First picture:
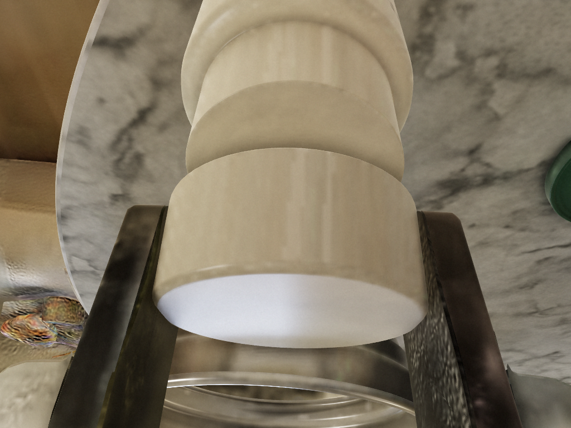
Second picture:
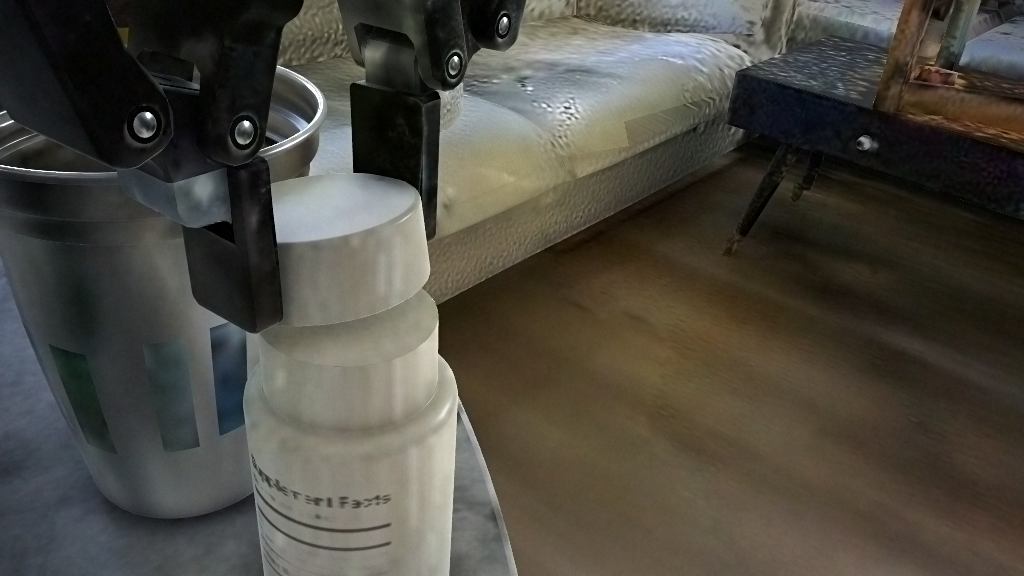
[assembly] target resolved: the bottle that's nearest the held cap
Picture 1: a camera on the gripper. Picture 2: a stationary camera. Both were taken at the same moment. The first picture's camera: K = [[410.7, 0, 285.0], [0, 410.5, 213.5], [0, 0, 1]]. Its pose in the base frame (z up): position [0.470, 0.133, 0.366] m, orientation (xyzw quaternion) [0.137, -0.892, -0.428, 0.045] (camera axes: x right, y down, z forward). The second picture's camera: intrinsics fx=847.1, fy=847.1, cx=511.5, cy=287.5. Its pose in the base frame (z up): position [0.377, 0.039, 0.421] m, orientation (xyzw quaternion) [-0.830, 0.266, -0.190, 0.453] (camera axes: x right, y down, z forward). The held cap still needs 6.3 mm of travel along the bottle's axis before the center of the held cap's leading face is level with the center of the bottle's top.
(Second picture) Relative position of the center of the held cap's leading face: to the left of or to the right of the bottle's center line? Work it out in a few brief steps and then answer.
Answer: Leading end at [330, 280], bottle at [348, 312]
Gap along the axis ≈ 6.3 mm
Pushed straight on, it lands at [331, 303]
Its miss has a component of 16.8 px to the left
Scale that way ≈ 4.38 px/mm
Offset = 16.8 / 4.38 = 3.8 mm
=> Left

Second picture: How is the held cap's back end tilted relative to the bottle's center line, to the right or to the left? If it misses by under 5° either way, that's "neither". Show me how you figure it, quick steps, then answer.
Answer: Leading end at [330, 280]
10 mm back along its center line: [323, 240]
If it were straight, that would be at [328, 242]
The difference has a component of 5.5 px to the left
At about 4.55 px/mm, that's 5.5 / 4.55 = 1.2 mm
Its back end leans asin(1.2 / 10) = 7° that way, so its leading end points to the right
=> Left

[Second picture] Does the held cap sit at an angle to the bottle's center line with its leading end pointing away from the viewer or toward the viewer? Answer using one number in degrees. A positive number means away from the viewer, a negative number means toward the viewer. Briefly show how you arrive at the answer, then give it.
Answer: Leading end at [330, 280]
10 mm back along its center line: [323, 240]
If it were straight, that would be at [328, 242]
The difference has a component of 2.6 px away from the viewer
At about 2.12 px/mm, that's 2.6 / 2.12 = 1.2 mm
Its back end leans asin(1.2 / 10) = 7° that way, so its leading end points toward the viewer
=> -7

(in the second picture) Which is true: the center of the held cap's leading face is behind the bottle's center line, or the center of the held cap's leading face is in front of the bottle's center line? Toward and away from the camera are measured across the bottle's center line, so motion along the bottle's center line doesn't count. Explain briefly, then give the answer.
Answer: The second picture: leading end at [330, 280], bottle at [348, 312]
The first picture: leading end at [292, 223], bottle at [294, 177]
Let g be the gap along the axis, d the offset away from the second picture's camera, and s the offset to the right in the second picture
s ≈ -3.8 mm
In the second picture it looks 7.6 mm out along the axis: 0.84 g + 0.55 d + 0.01 s = 7.6
In the first picture it looks -0.1 mm across the axis (right is positive): -0.68 d - 0.73 s = -0.1
Solving: g = 6.3 mm, d = 4.2 mm
=> Behind
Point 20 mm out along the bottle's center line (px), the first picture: [291, 269]
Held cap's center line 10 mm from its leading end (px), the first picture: [291, 272]
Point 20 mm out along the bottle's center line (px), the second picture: [346, 236]
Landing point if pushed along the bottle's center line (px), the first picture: [293, 197]
